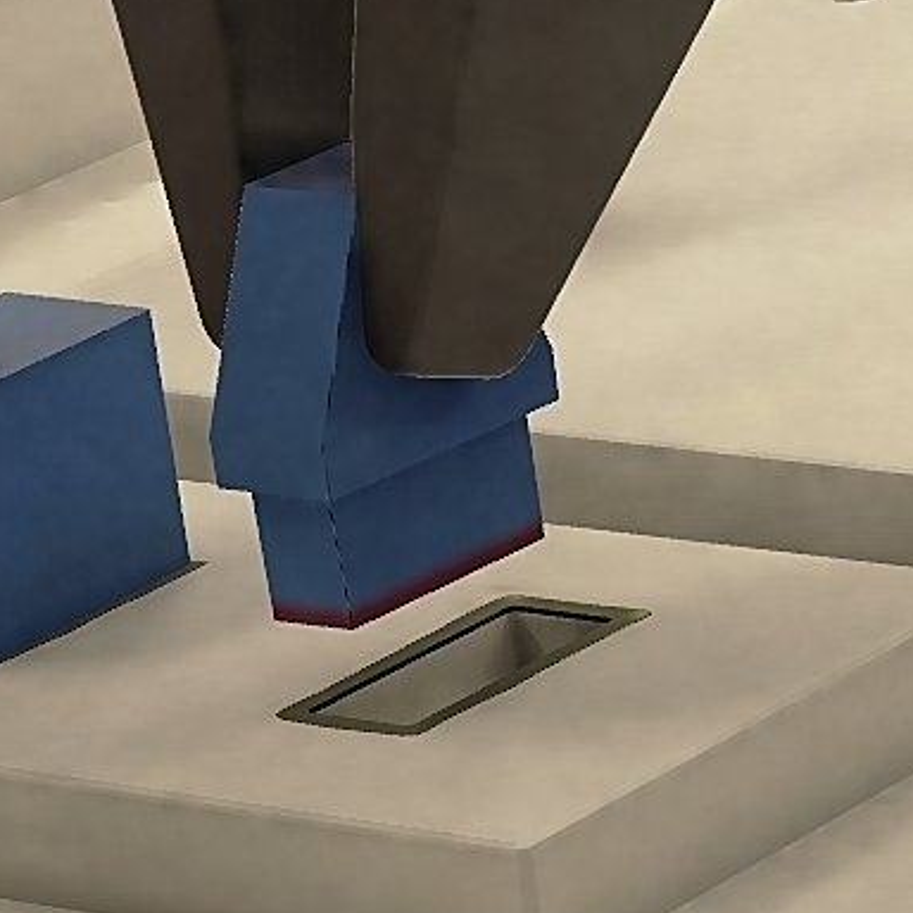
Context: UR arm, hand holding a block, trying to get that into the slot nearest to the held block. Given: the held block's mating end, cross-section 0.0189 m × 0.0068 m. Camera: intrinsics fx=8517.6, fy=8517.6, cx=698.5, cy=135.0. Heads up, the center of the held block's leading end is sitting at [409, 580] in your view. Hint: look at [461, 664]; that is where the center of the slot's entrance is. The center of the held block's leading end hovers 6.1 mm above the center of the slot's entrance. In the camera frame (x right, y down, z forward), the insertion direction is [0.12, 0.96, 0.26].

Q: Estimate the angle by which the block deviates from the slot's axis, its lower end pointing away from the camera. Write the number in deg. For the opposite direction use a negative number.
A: -1
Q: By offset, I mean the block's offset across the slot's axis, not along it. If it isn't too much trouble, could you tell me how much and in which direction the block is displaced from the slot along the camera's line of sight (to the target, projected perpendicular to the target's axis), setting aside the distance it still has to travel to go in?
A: 0.7 mm toward the camera
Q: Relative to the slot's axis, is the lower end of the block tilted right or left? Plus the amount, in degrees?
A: 1° right
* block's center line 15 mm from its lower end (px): [375, 347]
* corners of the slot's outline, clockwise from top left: [301, 711], [510, 604], [617, 618], [409, 727]
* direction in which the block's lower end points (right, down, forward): [0.13, 0.96, 0.24]
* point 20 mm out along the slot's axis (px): [420, 355]
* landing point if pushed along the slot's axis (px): [422, 673]
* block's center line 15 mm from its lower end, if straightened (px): [378, 347]
